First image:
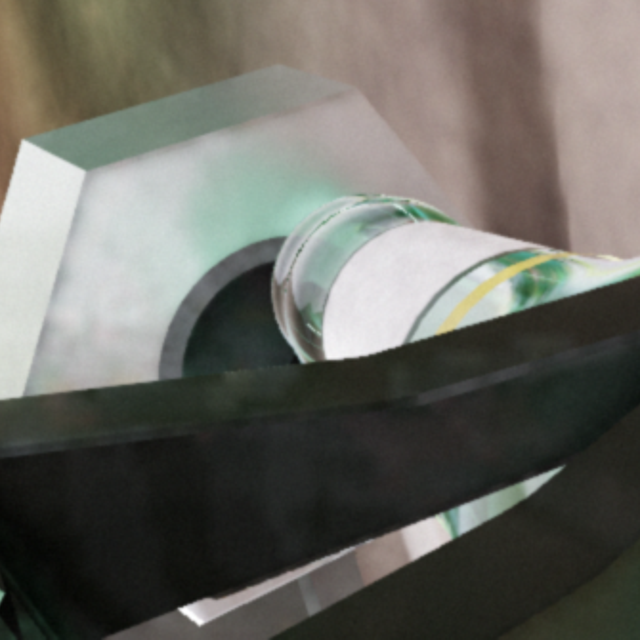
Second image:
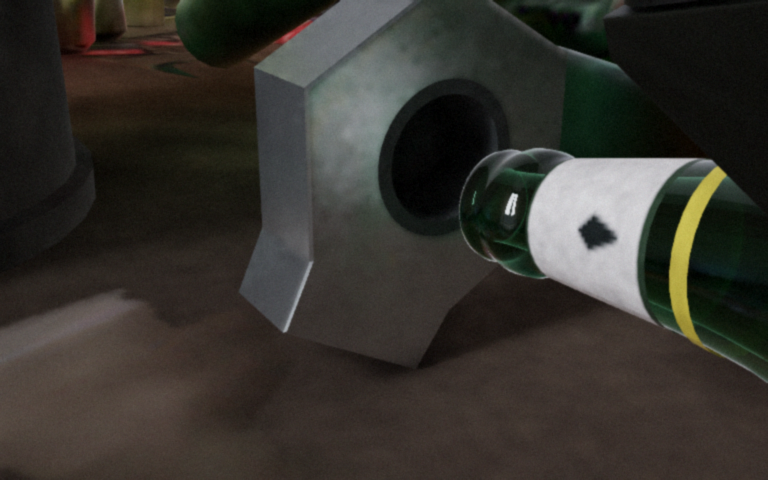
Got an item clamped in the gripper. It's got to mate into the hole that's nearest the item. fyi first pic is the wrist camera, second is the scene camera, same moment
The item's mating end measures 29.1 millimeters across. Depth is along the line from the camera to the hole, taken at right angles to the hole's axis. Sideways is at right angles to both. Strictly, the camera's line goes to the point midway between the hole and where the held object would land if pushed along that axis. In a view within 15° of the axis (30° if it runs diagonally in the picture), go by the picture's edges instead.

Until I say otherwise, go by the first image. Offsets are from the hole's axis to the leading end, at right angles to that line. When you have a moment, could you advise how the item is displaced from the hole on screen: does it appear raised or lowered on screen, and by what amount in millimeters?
Raised, 15.5 mm
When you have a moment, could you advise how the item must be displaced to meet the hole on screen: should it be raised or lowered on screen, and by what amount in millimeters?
Lowered, 15.5 mm
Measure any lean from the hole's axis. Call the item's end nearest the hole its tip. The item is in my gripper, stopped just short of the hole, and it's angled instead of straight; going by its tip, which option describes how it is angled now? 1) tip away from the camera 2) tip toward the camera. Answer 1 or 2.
1
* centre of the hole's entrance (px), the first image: [279, 359]
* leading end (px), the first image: [354, 279]
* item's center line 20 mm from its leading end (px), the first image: [407, 313]
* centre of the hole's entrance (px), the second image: [446, 159]
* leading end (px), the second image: [497, 204]
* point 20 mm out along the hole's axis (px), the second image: [501, 182]
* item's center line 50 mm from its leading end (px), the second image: [674, 242]
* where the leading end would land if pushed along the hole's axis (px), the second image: [480, 196]
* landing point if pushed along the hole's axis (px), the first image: [332, 269]
